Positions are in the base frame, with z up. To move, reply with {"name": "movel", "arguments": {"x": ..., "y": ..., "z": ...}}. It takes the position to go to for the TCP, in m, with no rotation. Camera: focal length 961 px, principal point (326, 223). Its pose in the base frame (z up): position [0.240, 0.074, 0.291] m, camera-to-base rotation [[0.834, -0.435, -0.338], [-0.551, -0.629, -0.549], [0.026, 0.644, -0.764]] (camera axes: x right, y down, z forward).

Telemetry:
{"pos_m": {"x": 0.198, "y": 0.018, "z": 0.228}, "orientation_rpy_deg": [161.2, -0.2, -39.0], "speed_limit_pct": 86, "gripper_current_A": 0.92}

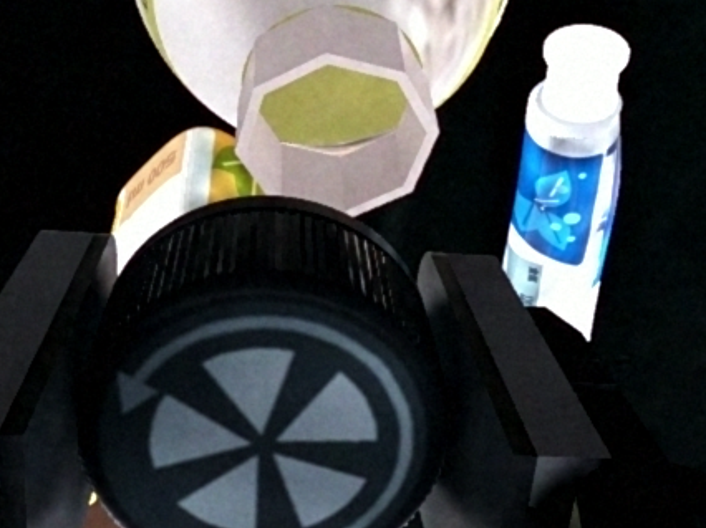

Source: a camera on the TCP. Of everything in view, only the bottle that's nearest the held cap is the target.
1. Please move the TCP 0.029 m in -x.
{"name": "movel", "arguments": {"x": 0.169, "y": 0.018, "z": 0.228}}
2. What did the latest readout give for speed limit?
86%
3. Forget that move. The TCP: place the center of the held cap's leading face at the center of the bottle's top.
{"name": "movel", "arguments": {"x": 0.204, "y": 0.013, "z": 0.193}}
